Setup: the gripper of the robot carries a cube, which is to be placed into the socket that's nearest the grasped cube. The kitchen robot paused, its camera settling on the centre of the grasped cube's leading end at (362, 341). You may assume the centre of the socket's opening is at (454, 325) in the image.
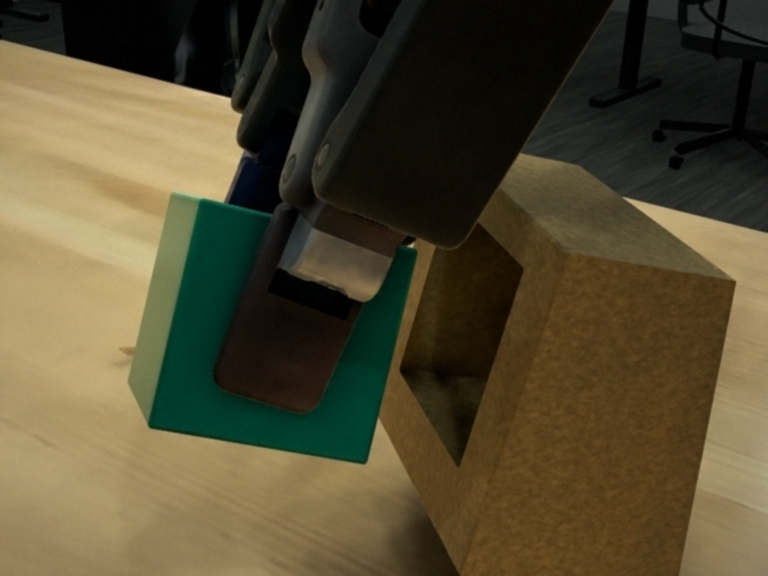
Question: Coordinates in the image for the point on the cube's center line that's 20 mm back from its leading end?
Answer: (274, 323)
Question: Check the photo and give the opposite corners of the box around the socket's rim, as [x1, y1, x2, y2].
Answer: [398, 193, 524, 470]
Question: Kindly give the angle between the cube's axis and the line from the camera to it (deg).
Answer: 72
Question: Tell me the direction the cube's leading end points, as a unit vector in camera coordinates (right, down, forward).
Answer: [0.92, 0.21, 0.32]
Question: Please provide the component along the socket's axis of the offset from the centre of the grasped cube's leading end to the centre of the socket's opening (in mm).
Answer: 22
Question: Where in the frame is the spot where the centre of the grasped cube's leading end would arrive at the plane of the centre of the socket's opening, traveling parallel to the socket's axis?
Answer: (451, 353)
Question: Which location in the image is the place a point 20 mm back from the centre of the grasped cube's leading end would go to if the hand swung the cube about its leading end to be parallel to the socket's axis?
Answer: (273, 329)
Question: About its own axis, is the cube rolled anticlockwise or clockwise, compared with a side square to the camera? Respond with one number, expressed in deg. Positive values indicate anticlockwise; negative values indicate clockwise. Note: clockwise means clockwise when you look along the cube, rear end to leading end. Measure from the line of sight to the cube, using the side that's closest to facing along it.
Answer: -6
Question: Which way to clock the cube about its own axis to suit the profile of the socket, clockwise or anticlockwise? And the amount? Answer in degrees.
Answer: 16° clockwise
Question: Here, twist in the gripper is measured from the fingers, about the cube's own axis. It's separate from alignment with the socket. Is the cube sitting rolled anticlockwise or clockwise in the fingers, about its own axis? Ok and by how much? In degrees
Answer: 10° anticlockwise
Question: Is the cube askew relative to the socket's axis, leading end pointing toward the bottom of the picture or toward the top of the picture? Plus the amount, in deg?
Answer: 4° down
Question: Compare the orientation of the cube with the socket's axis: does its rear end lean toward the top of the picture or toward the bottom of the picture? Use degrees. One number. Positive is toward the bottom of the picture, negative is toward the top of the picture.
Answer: -4
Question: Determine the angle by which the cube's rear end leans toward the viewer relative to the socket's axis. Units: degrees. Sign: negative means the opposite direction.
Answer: -1
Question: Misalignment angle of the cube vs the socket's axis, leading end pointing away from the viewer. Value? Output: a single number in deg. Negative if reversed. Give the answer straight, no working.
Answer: -1
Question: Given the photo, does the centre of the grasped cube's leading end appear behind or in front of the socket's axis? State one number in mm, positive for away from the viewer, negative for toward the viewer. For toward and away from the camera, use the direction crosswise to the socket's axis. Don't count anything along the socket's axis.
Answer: -1
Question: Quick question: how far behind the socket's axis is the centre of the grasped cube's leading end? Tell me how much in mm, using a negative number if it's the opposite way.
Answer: -1
